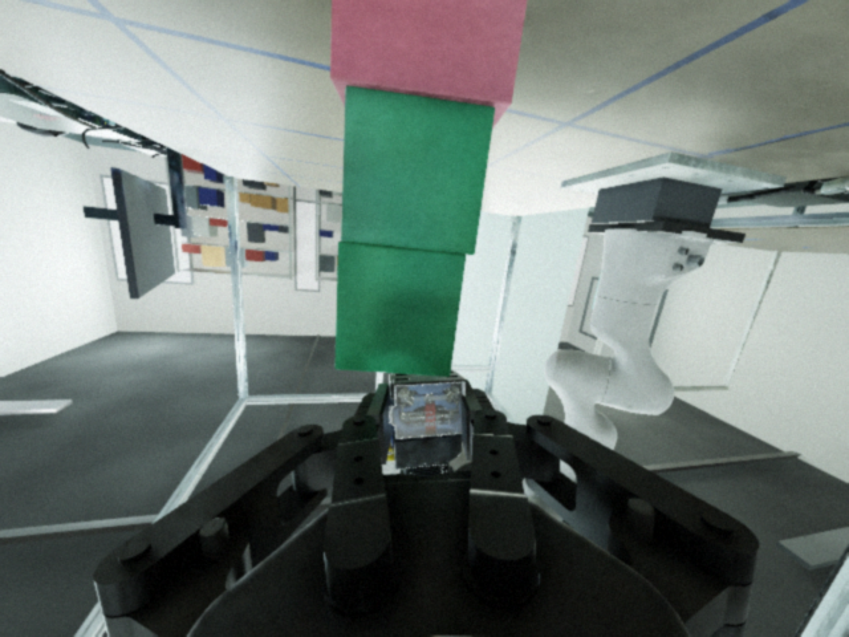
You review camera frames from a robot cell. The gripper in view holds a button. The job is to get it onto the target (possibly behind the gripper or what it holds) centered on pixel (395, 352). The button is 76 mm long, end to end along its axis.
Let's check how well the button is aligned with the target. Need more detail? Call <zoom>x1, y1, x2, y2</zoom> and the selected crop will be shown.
<zoom>190, 220, 530, 560</zoom>
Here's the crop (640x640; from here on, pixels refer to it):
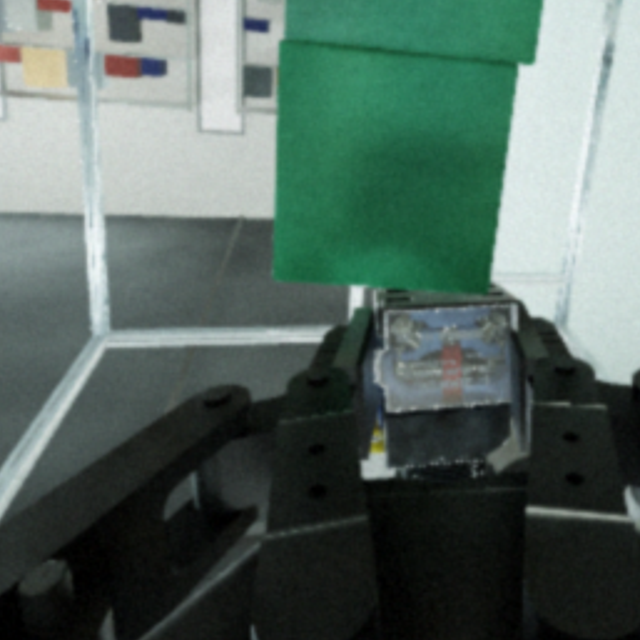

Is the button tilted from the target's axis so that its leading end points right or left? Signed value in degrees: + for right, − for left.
-6.8

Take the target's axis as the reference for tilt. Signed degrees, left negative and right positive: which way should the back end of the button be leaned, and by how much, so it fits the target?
-6.8°

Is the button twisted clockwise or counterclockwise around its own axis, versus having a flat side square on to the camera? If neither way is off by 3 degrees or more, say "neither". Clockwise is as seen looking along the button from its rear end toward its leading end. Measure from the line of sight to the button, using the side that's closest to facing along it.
Clockwise

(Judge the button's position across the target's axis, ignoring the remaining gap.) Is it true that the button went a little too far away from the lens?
No

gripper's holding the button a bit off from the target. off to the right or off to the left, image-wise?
to the right

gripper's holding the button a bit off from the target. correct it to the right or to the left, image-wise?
to the left

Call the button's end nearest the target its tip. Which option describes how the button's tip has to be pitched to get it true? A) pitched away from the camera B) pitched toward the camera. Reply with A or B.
B

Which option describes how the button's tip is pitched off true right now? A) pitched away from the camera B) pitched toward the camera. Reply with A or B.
A

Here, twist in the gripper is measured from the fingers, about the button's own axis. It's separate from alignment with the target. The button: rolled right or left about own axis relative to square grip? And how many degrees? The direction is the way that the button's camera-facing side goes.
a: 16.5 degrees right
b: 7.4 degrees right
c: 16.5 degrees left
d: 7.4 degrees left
b
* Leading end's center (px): (443, 292)
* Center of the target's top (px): (386, 248)
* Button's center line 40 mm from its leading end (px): (447, 447)
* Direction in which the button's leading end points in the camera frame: [-0.02, -1.00, -0.01]
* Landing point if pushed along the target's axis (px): (447, 259)
